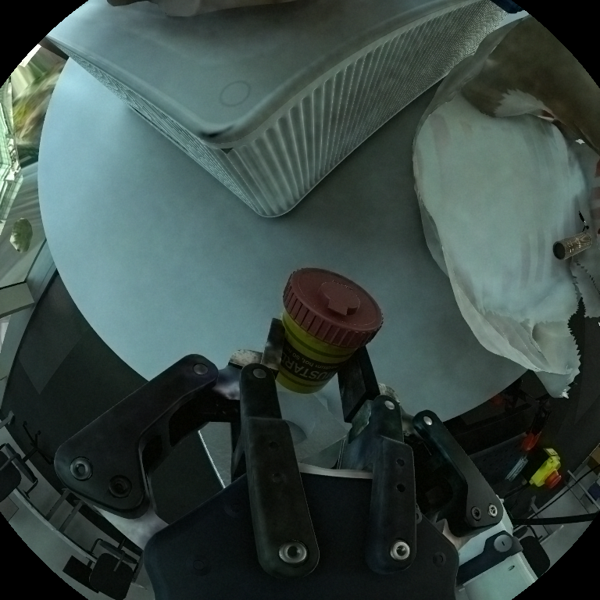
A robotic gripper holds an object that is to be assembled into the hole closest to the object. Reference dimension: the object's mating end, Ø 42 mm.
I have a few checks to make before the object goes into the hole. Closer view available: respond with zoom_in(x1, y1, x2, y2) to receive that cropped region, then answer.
zoom_in(120, 230, 430, 540)
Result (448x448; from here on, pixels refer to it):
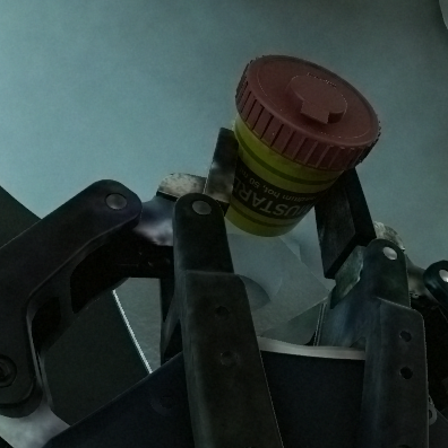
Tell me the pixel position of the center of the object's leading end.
[257, 199]
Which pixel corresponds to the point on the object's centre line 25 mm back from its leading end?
[281, 157]
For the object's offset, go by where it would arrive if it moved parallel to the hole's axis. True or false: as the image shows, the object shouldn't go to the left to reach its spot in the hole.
False
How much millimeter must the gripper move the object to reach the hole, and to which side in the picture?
7.9 mm to the left
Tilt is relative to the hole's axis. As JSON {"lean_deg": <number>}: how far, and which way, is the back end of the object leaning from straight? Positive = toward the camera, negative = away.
{"lean_deg": 4.9}
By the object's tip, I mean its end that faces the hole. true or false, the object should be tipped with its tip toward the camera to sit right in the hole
true
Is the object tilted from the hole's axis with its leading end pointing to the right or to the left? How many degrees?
15.1 deg left
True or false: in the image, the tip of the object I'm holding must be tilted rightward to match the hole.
True
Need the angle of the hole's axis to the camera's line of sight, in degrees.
35.2
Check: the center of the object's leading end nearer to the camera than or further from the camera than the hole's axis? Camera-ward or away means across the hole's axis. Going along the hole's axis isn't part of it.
further
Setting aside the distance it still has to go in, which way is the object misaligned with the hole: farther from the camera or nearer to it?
Farther
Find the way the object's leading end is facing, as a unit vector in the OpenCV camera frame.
[-0.35, 0.78, 0.52]
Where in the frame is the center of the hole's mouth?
[231, 271]
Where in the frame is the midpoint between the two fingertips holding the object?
[278, 168]
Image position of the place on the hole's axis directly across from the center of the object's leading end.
[235, 216]
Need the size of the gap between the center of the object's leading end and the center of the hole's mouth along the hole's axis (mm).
36.6
